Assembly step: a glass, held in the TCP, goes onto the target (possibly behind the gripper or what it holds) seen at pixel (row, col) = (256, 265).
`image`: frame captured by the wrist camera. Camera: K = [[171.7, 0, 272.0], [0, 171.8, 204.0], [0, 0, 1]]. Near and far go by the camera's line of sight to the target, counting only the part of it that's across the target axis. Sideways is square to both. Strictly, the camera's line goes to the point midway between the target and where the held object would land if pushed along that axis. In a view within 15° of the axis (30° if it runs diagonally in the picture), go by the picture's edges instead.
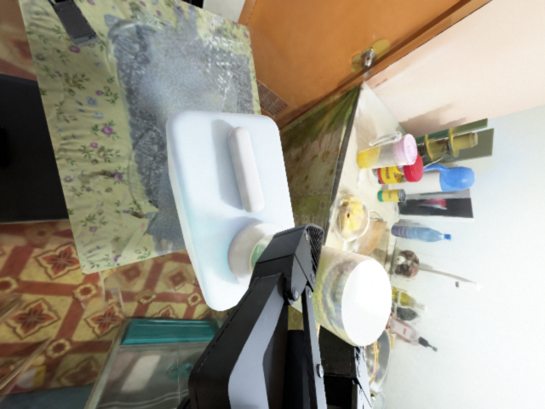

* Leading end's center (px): (274, 260)
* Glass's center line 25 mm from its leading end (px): (284, 264)
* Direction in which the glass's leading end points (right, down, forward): [-0.47, 0.08, 0.88]
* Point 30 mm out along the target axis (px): (276, 262)
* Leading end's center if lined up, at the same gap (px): (275, 261)

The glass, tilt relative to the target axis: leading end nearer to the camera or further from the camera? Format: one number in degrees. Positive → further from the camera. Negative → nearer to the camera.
5

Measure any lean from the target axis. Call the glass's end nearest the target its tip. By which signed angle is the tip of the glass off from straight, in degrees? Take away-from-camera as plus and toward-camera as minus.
+5°

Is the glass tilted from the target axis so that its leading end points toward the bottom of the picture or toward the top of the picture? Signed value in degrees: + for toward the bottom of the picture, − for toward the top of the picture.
2
